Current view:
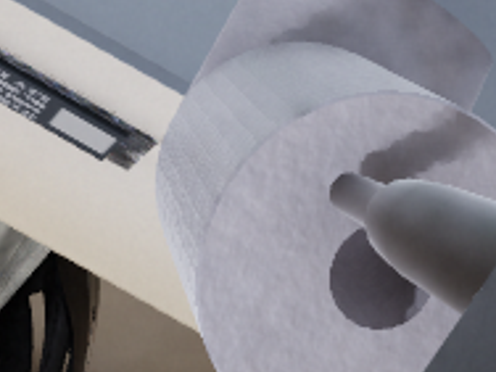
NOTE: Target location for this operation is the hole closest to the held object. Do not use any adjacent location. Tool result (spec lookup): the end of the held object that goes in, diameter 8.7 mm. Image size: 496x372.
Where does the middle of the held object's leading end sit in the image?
(349, 193)
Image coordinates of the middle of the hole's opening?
(382, 275)
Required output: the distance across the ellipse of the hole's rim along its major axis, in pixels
110 px
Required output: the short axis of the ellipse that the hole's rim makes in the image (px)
102 px
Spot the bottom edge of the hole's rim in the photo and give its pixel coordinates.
(382, 330)
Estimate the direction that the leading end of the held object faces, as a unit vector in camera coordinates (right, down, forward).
[-0.35, 0.04, 0.94]
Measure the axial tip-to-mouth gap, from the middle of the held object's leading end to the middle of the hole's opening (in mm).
3.1 mm
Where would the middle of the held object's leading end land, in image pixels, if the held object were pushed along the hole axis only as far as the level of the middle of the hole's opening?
(343, 187)
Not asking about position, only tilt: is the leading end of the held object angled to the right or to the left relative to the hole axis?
left
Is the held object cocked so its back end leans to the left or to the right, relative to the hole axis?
right
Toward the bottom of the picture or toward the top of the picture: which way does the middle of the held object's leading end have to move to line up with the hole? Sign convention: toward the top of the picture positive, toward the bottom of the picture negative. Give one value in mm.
-8.9
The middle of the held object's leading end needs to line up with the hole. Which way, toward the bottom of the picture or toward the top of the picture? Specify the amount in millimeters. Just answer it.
down, 8.9 mm
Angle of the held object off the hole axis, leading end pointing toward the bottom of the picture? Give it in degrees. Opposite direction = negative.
2
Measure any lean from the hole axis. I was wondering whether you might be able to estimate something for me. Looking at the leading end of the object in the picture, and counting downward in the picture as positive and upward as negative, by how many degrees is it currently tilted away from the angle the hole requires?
+2°
